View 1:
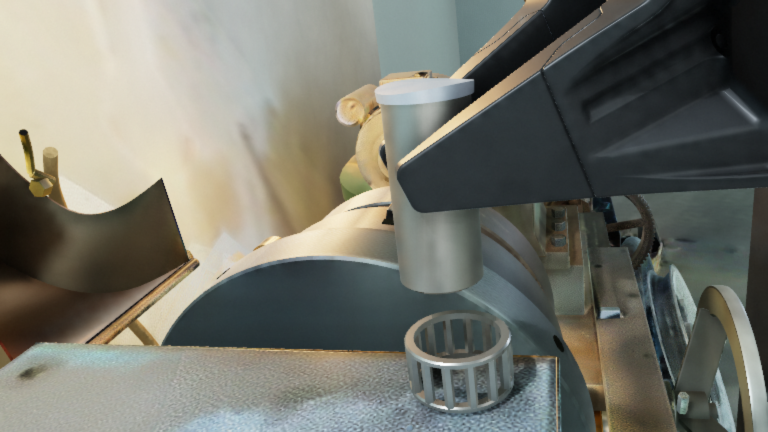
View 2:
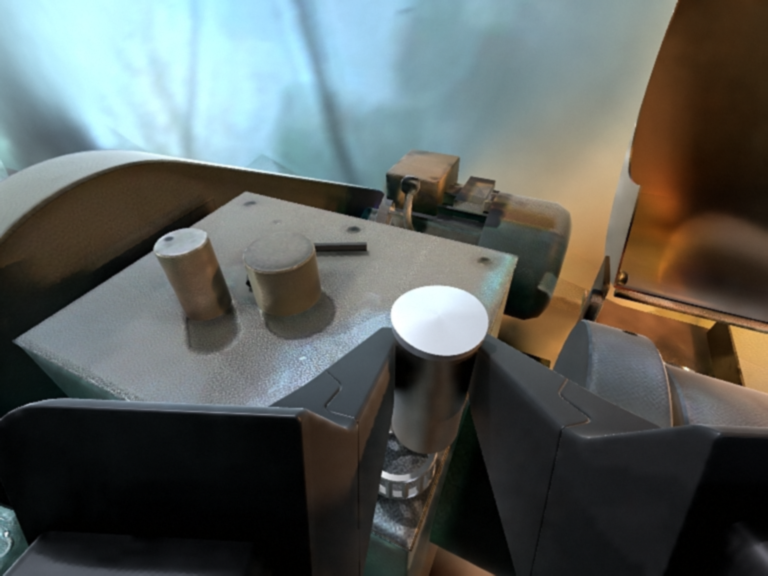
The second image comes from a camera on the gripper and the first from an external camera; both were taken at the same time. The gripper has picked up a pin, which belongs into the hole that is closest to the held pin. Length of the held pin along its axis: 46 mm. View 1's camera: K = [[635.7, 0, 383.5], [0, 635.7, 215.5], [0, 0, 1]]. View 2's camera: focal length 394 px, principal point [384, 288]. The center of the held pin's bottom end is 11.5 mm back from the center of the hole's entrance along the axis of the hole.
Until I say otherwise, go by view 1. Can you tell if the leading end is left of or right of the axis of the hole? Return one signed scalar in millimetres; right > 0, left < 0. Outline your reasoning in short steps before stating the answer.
Leading end at [441, 277], hole at [456, 334]
Gap along the axis ≈ 11.5 mm
Pushed straight in, it lands at [446, 319]
Its miss has a component of 9.2 px left
Scale that way ≈ 4.21 px/mm
Offset = 9.2 / 4.21 = 2.2 mm
Final answer: -2.2
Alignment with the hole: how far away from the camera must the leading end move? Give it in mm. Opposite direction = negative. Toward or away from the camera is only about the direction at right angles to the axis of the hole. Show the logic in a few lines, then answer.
View 1: leading end at [441, 277], hole at [456, 334]
View 2: leading end at [424, 422], hole at [398, 442]
Let g be the gap along the axis, d the offset away from view 1's camera, and s the offset to the right in view 1
s ≈ -2.2 mm
In view 1 it looks 13.6 mm out along the axis: 0.86 g + 0.51 d = 13.6
In view 2 it looks 7.7 mm across the axis (right is positive): 0.98 d - 0.22 s = 7.7
Solving: g = 11.4 mm, d = 7.4 mm
Final answer: -7.4
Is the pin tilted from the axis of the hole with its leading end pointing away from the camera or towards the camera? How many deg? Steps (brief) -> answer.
Leading end at [441, 277]
30 mm back along its center line: [430, 154]
If it were straight, that would be at [429, 155]
The difference has a component of 0.8 px away from the camera
At about 1.11 px/mm, that's 0.8 / 1.11 = 0.7 mm
Its tail end leans asin(0.7 / 30) = 1° that way, so its leading end points towards the camera
Final answer: Towards, 1°
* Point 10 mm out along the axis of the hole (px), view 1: [453, 296]
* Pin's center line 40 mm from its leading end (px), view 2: [436, 332]
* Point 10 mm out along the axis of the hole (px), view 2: [399, 426]
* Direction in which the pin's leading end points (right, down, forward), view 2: [0.00, 0.75, 0.66]
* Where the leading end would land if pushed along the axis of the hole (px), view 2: [423, 441]
